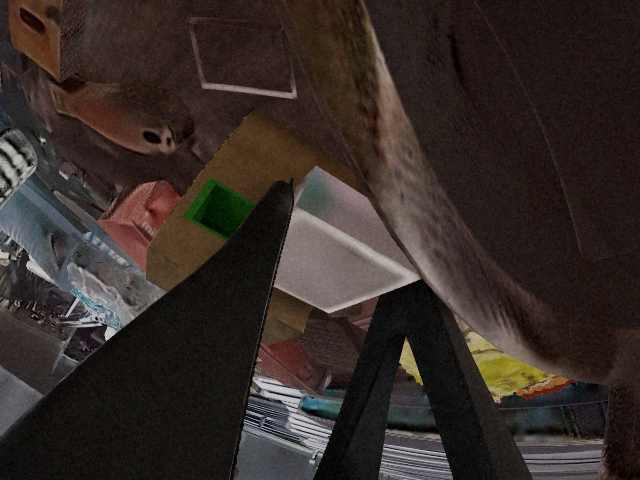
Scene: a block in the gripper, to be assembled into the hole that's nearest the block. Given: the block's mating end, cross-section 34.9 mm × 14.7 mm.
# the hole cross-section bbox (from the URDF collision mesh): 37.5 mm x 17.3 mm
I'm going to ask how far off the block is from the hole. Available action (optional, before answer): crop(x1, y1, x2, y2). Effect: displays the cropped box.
crop(30, 70, 330, 370)
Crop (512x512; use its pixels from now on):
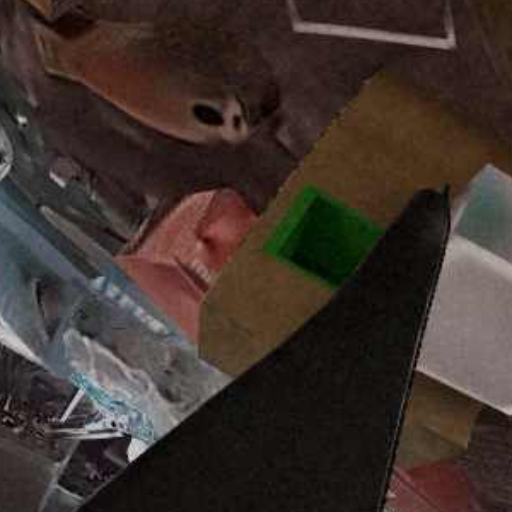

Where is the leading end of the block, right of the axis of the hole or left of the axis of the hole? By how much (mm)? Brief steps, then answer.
Leading end at [445, 351], hole at [374, 269]
Gap along the axis ≈ 6.1 mm
Pushed straight in, it lands at [433, 360]
Its miss has a component of 66.3 px right
Scale that way ≈ 4.64 px/mm
Offset = 66.3 / 4.64 = 14.3 mm
Final answer: Right, 14.3 mm

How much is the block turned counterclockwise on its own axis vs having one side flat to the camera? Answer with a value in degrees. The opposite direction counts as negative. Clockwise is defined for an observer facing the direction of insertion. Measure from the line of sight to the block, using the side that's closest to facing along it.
30

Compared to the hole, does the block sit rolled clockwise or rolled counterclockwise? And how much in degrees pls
Clockwise, 1°

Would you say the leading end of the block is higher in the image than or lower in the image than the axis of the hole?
Lower

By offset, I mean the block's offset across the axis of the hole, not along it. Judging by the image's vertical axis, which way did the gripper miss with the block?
Down

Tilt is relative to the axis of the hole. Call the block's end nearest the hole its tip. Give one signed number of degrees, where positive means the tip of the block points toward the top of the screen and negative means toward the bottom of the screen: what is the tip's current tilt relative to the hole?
2

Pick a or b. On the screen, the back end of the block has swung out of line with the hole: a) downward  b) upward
a

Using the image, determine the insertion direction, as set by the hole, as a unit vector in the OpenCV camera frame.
[-0.48, 0.39, 0.79]

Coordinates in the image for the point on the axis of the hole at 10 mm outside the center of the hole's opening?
[389, 247]

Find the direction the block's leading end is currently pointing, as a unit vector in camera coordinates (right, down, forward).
[-0.49, 0.36, 0.79]
